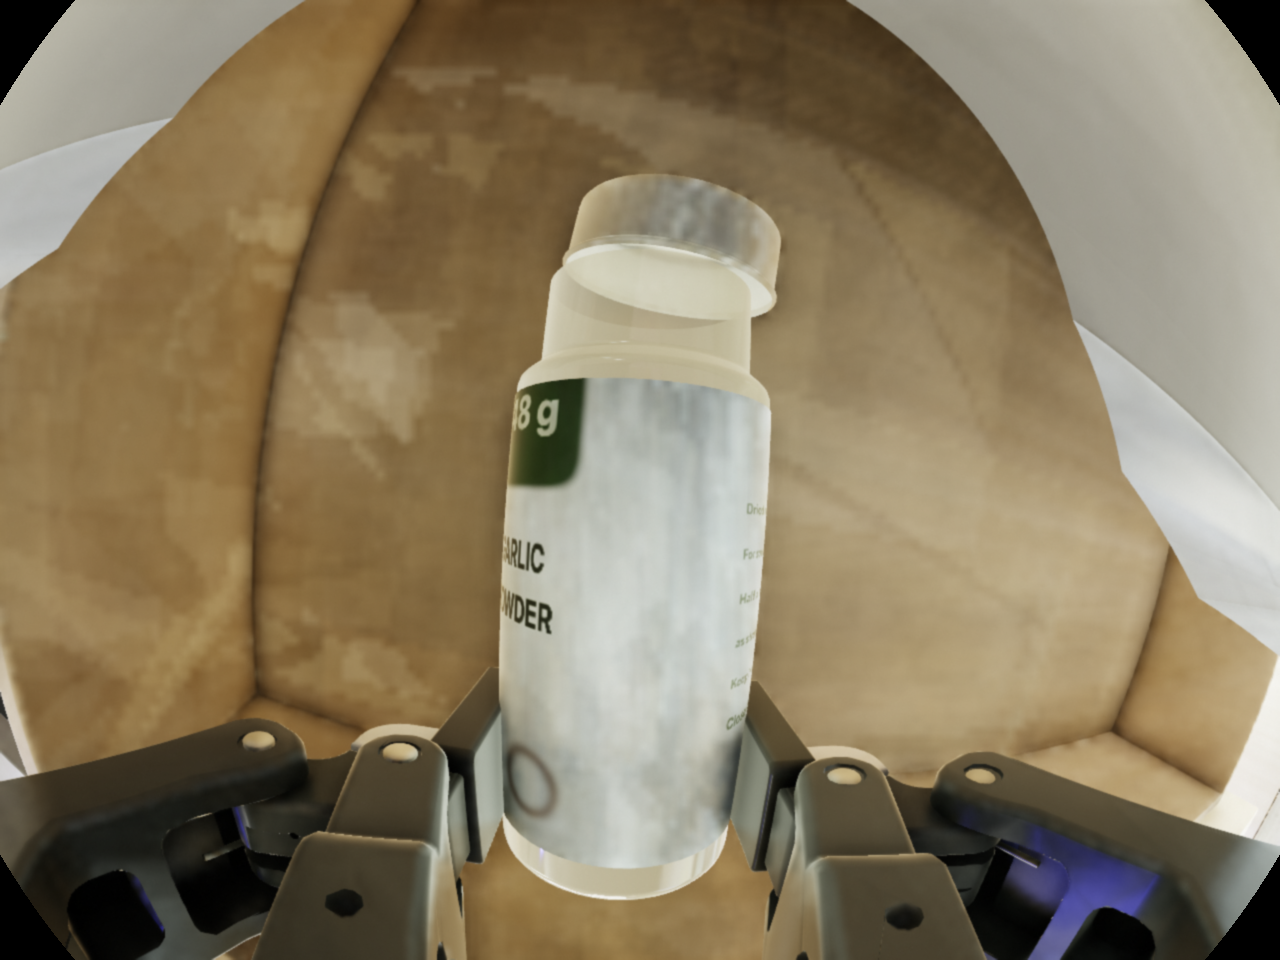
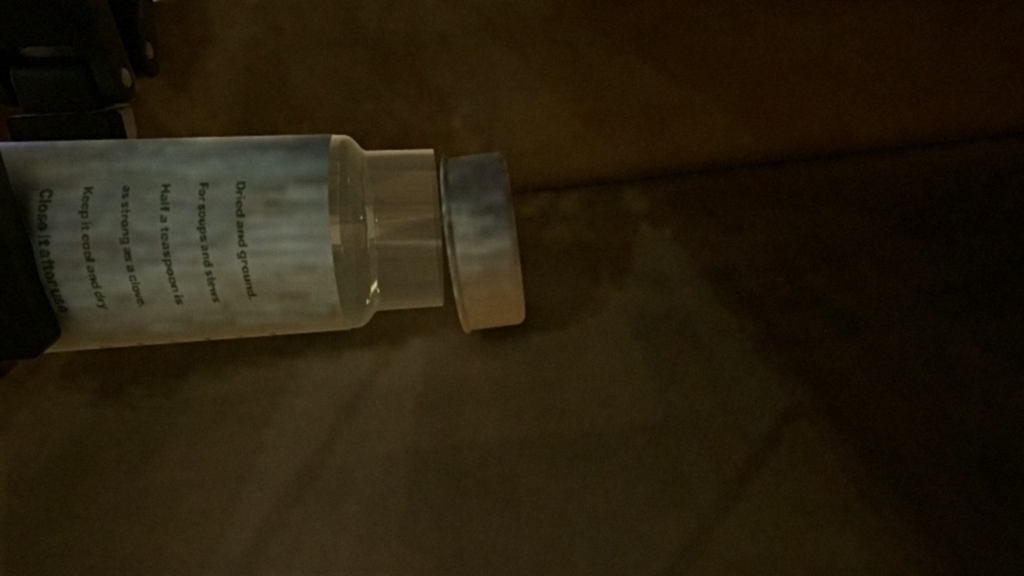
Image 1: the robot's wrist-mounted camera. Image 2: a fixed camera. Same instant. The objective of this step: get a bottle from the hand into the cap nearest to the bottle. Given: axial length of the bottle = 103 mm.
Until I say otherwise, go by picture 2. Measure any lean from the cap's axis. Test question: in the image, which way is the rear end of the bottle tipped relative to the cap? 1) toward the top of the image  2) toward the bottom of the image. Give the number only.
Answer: 1

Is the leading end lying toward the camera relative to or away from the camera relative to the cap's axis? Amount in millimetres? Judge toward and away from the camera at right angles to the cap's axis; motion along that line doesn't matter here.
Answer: away, 2 mm

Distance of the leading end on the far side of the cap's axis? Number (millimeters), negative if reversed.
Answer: 2

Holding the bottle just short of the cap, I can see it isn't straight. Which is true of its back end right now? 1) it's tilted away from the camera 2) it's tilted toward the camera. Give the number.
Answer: 2

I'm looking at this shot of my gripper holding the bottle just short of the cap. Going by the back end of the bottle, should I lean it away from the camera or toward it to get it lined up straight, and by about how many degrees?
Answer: Away from the camera, 8.4°
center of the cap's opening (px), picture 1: (668,285)
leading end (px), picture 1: (650,295)
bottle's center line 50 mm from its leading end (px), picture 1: (631,579)
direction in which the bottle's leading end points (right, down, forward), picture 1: [0.07, -1.00, 0.04]
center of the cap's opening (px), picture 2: (455,245)
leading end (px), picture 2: (437,228)
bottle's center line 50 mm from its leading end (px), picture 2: (206,240)
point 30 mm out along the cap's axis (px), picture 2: (325,261)
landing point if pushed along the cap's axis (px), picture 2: (453,226)
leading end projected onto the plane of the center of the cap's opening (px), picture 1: (654,276)

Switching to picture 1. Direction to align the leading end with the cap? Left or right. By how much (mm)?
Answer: right, 3 mm

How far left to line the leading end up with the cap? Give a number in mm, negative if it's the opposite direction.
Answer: -3
